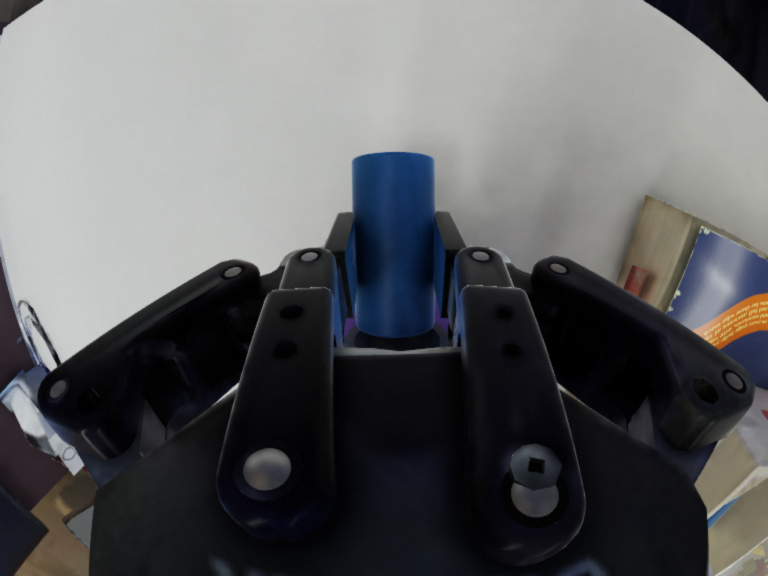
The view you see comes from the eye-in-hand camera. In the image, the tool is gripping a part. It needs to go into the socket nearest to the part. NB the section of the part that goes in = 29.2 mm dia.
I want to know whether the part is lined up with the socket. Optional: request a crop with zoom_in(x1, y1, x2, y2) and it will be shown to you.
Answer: zoom_in(210, 110, 540, 440)
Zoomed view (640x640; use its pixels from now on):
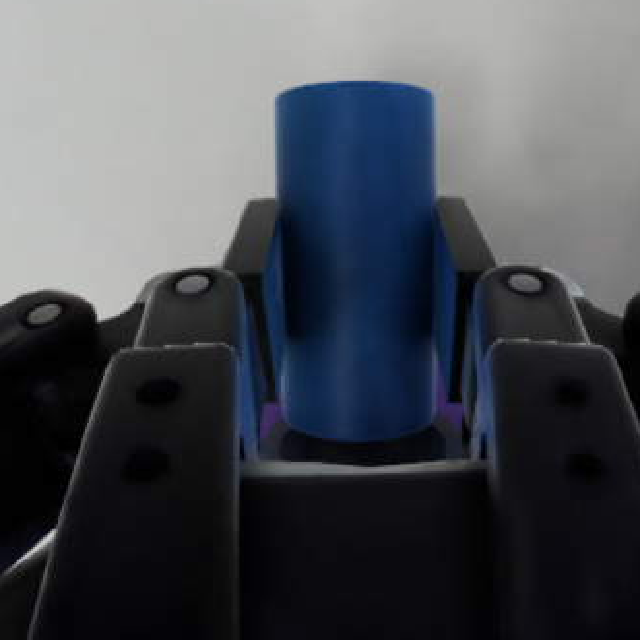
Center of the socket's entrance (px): [362, 445]
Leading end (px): [359, 416]
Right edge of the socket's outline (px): [446, 443]
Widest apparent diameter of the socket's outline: 168 px
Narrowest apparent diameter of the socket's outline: 89 px
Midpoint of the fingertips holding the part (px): [357, 240]
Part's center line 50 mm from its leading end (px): [356, 149]
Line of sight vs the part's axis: 71.3°
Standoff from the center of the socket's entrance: 0.0036 m
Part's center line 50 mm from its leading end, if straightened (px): [354, 150]
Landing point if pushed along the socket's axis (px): [359, 432]
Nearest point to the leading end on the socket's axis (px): [362, 429]
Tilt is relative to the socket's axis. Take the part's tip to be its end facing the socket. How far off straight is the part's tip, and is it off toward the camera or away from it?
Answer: 11.0°, toward the camera
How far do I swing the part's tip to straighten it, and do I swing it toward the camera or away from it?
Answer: 11.0°, away from the camera
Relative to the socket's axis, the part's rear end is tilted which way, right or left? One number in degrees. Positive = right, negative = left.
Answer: 0.3
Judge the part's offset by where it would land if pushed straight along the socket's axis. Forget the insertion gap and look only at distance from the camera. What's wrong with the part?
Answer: Too far from the camera.
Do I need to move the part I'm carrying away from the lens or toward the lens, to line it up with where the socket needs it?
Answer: I need to move it toward the lens.
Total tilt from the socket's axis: 11.0°
